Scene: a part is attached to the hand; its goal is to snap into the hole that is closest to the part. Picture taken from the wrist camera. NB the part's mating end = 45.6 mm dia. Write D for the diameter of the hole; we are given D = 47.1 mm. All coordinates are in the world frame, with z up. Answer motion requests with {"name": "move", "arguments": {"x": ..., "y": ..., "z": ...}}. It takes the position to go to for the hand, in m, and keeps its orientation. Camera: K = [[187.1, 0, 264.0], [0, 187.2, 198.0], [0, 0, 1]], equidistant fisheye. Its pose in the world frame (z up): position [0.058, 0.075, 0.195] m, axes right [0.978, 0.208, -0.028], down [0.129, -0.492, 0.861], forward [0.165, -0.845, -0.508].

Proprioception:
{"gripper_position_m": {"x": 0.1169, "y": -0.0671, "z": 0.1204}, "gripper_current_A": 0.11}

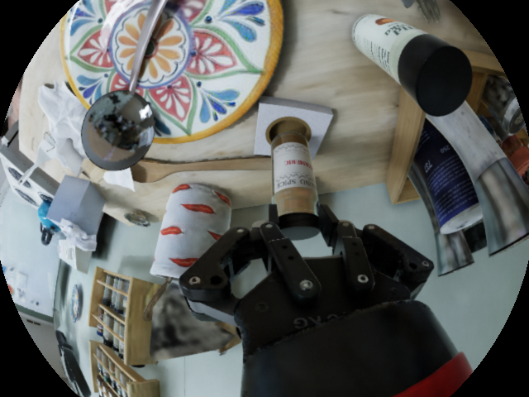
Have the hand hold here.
{"name": "move", "arguments": {"x": 0.1169, "y": -0.0671, "z": 0.1204}}
